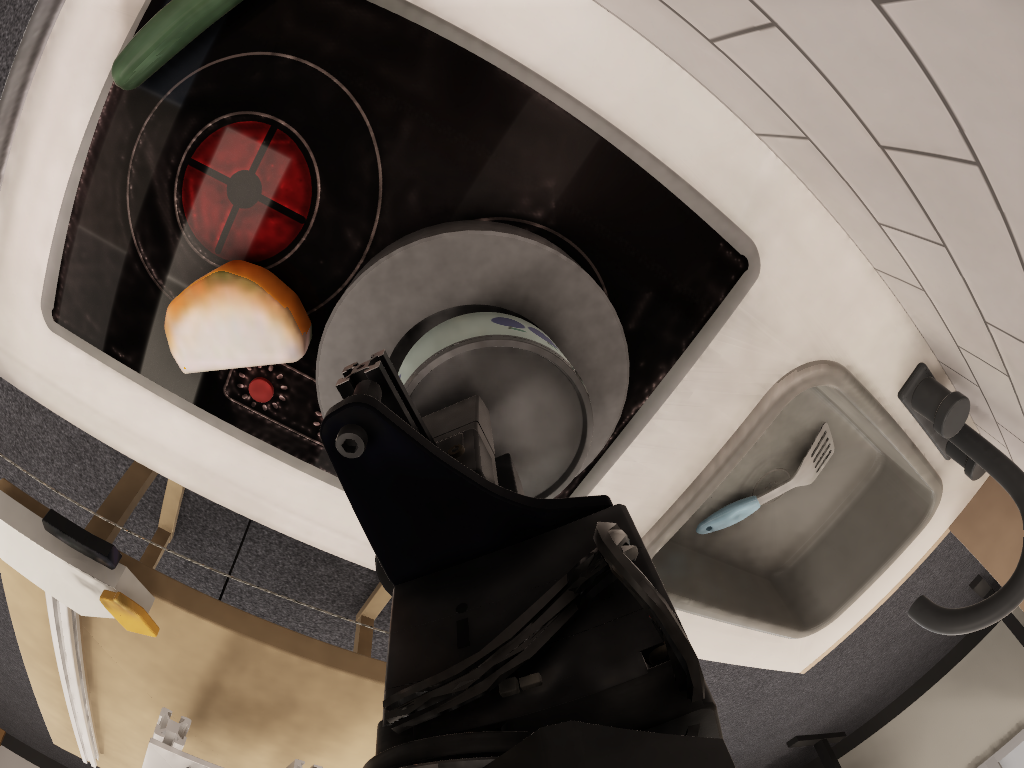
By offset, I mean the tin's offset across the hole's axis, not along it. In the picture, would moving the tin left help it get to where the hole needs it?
Yes
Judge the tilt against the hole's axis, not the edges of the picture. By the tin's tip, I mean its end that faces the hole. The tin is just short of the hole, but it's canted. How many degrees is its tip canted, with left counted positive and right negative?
+3°
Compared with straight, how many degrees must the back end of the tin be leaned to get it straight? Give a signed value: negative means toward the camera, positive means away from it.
+4°
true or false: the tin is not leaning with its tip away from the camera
false
